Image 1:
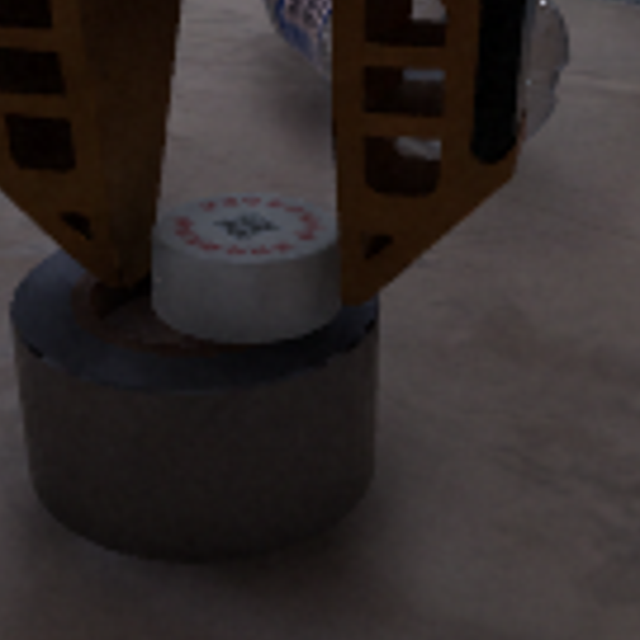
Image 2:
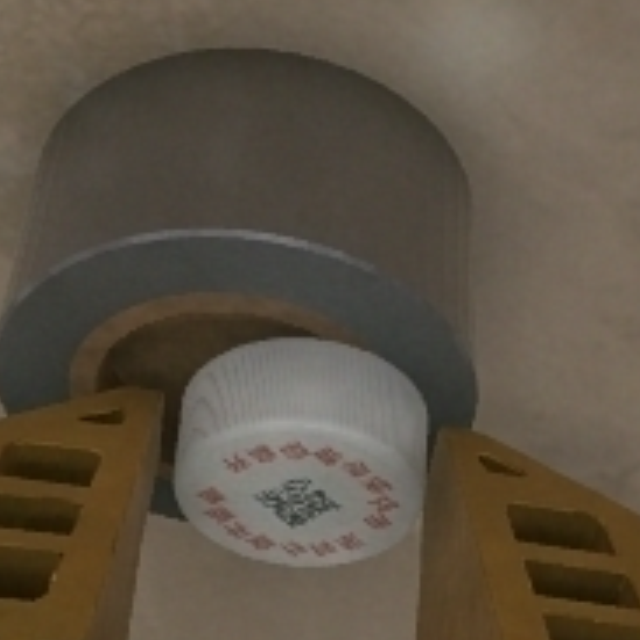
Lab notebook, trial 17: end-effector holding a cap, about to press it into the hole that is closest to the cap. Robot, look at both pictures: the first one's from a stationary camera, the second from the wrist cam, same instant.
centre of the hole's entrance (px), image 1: (194, 293)
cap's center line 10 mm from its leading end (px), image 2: (298, 482)
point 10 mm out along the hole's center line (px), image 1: (192, 237)
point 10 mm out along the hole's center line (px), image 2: (224, 467)
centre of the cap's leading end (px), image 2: (304, 417)

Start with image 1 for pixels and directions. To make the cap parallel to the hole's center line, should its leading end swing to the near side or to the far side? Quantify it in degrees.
far side, 1.7 degrees

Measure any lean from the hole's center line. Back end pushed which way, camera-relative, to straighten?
Toward the camera.
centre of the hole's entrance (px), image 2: (232, 401)
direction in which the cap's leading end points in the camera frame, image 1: [-0.08, 0.93, 0.35]

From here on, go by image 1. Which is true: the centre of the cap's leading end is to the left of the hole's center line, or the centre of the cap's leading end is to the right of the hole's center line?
right

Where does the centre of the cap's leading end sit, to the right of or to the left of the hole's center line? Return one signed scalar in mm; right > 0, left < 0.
8.6

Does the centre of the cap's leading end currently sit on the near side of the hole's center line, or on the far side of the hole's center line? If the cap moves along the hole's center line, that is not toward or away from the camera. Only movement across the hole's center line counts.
near side

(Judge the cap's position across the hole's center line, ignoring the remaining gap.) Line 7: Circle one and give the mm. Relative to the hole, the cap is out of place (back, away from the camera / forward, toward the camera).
Forward, toward the camera, 3.3 mm

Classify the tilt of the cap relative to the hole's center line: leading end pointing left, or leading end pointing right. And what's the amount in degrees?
right, 0.1 degrees
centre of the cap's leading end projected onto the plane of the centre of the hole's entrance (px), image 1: (247, 302)
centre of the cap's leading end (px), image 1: (247, 299)
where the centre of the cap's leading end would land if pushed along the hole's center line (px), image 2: (304, 414)

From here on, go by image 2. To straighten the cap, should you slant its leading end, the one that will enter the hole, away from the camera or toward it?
toward
